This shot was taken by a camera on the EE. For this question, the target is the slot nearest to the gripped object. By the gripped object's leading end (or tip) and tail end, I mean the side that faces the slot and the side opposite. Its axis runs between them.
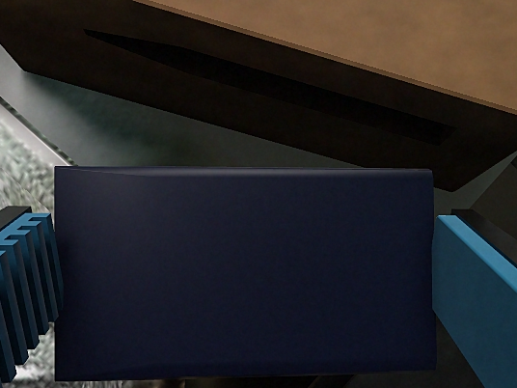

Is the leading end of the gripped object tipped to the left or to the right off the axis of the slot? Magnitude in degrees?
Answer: Left, 16°
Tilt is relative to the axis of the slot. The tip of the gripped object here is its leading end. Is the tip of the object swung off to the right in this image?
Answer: No.
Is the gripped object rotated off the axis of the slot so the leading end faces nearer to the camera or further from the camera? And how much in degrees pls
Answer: Nearer, 3°
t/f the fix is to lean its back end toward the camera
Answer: true
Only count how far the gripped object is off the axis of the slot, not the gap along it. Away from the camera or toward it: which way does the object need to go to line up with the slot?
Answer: away
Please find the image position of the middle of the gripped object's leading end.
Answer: [247, 167]
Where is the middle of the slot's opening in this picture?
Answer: [270, 86]
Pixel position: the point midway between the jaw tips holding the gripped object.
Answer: [248, 257]
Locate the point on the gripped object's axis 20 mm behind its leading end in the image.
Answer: [248, 283]
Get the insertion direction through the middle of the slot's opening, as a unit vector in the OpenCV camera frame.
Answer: [0.25, -0.96, 0.12]
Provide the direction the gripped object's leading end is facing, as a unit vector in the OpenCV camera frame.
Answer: [-0.01, -1.00, 0.02]
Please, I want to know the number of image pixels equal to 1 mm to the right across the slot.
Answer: 5.7
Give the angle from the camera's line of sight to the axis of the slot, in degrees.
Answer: 64°
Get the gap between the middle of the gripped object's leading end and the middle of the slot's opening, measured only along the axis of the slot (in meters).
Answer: 0.016 m
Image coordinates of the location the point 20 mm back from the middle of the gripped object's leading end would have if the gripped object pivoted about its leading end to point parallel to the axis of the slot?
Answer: [216, 279]
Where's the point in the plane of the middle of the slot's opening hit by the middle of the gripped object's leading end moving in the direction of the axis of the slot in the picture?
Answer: [270, 83]
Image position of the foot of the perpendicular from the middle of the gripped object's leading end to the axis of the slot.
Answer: [247, 169]
